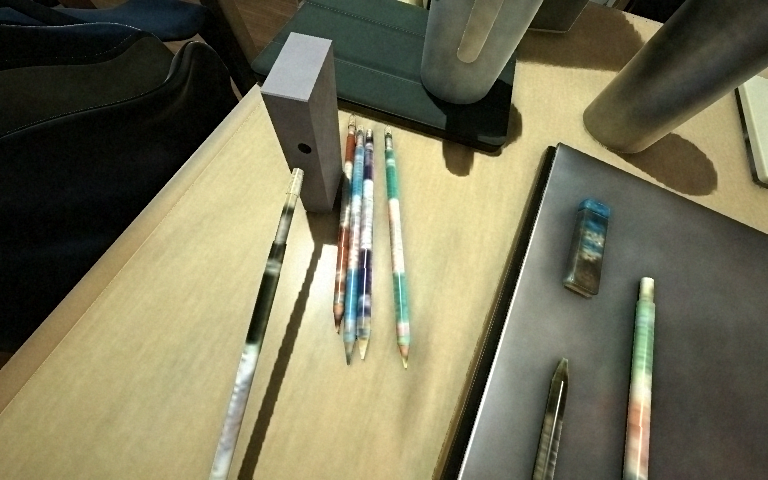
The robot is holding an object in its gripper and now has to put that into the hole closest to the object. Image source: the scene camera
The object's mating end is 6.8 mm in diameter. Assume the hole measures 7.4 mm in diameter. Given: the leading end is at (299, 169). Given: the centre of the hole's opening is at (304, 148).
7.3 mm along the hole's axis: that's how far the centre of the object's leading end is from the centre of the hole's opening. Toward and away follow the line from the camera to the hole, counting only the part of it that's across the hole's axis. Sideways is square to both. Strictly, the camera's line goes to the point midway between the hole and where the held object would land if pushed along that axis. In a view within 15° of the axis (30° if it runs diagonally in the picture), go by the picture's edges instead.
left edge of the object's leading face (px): (293, 167)
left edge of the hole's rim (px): (297, 145)
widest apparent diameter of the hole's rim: 15 px
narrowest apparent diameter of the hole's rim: 9 px
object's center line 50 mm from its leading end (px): (275, 258)
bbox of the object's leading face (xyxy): [293, 167, 304, 172]
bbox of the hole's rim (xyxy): [297, 143, 311, 153]
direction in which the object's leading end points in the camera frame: [0.17, -0.97, 0.19]
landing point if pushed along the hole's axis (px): (302, 159)
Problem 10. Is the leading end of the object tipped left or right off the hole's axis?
left
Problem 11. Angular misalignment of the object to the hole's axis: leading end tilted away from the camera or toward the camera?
toward
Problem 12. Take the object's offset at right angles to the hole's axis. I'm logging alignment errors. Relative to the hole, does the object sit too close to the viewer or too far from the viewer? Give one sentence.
It sits too far from the viewer.
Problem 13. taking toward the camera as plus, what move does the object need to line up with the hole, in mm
+9.5 mm
